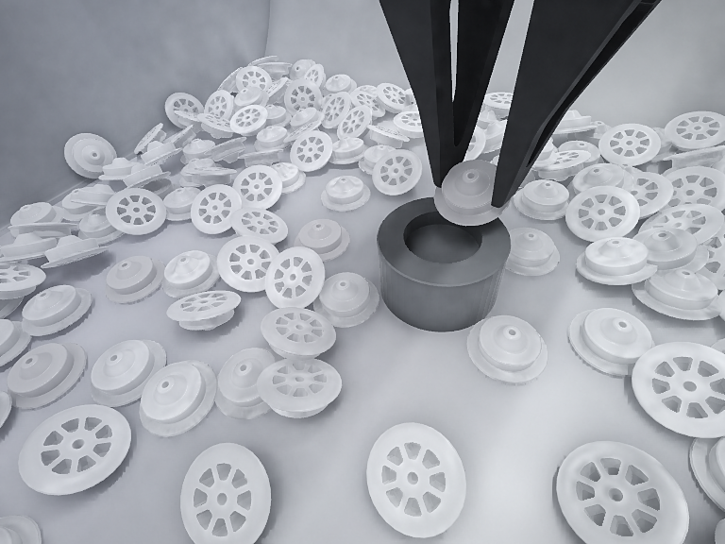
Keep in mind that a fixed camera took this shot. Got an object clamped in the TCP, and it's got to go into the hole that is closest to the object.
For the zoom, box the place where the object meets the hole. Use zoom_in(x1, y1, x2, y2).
zoom_in(360, 110, 590, 340)
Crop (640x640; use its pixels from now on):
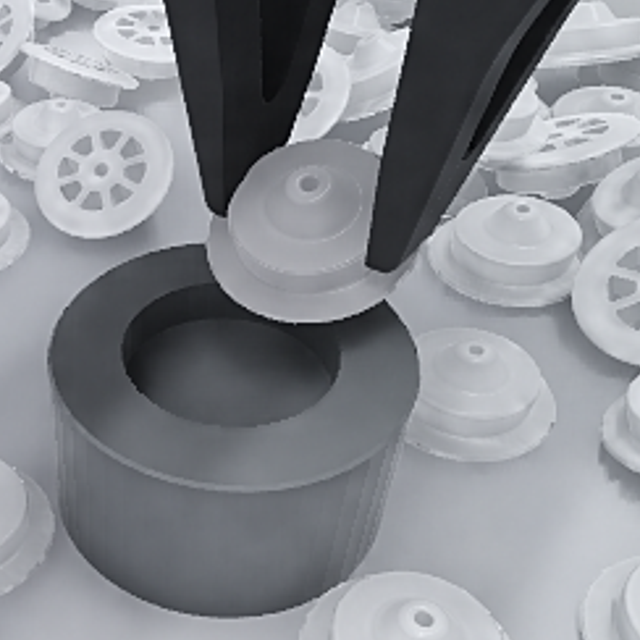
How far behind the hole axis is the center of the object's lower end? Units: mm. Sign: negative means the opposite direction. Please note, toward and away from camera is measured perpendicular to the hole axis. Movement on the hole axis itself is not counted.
12.5
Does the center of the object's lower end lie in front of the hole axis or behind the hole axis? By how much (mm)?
behind, 12.5 mm
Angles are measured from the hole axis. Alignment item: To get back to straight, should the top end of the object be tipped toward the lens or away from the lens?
The top end should be tipped 20° away from the lens.
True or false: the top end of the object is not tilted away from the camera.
True
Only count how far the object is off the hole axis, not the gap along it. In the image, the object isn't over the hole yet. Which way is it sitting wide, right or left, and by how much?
Right, 9.1 mm
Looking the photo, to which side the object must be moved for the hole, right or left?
Left
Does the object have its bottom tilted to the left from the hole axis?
no
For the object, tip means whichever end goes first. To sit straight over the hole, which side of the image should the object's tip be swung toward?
Left
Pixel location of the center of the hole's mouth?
[229, 349]
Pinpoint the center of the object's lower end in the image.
[313, 235]
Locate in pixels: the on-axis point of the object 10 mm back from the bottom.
[309, 191]
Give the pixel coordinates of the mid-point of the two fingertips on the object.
[313, 229]
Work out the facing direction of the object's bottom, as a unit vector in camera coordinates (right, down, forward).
[0.30, 0.39, 0.87]
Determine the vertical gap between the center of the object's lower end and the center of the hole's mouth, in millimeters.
10.8 mm
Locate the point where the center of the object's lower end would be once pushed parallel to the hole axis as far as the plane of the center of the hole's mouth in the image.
[303, 298]
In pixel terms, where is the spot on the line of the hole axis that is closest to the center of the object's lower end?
[235, 287]
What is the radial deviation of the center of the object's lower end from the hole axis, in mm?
15.5 mm
